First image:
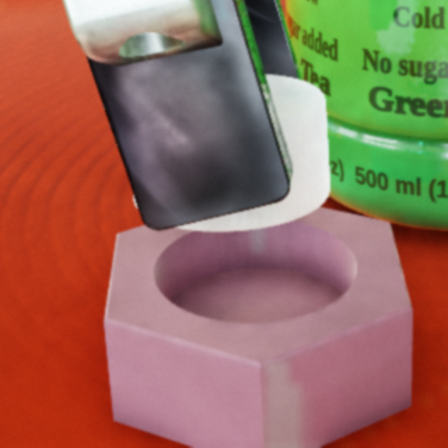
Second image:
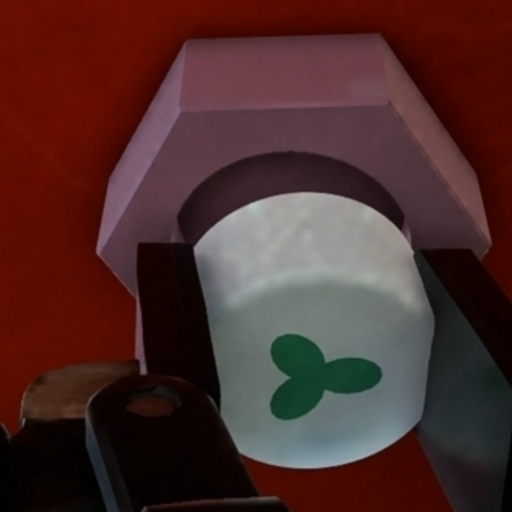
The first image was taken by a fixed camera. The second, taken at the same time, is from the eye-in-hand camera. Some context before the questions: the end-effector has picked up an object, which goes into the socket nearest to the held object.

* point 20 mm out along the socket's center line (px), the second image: [291, 351]
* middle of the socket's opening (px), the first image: [254, 266]
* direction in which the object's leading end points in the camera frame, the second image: [-0.01, -0.47, 0.88]
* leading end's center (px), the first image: [231, 197]
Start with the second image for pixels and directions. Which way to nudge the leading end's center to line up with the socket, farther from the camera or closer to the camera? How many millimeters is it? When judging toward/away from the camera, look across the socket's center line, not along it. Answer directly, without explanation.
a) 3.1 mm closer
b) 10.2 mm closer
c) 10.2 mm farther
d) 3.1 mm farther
d
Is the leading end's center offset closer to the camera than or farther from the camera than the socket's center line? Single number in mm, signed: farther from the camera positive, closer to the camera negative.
-3.1
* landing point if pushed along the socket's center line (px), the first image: [235, 264]
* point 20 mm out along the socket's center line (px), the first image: [249, 152]
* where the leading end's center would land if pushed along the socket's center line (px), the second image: [296, 232]
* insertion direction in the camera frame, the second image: [0.11, -0.49, 0.87]
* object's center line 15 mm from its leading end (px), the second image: [315, 369]
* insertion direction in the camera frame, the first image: [0.06, 0.92, 0.40]
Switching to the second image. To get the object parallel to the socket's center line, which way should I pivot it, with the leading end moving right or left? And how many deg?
right, 7 degrees
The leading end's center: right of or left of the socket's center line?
right
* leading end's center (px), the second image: [297, 289]
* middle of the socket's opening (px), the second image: [289, 251]
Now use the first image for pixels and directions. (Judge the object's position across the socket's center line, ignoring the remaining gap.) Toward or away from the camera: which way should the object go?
Toward the camera
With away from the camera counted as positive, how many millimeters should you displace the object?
-0.9 mm
